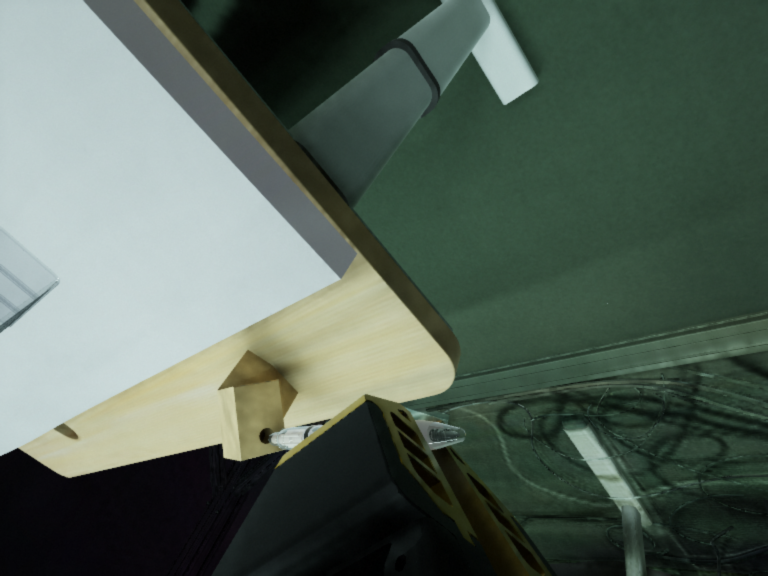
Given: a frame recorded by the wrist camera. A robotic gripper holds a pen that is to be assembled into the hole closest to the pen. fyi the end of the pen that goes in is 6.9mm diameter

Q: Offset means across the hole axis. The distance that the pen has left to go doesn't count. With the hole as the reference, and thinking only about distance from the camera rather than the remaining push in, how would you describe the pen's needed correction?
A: Closer to the camera

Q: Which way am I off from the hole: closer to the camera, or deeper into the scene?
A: Deeper into the scene.

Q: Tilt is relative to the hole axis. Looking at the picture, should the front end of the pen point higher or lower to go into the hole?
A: higher

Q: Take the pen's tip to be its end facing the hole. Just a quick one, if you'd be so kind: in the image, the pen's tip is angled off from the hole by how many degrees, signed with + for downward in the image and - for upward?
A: +2°

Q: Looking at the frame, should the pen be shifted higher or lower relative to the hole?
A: Higher

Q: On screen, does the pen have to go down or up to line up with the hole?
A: Up
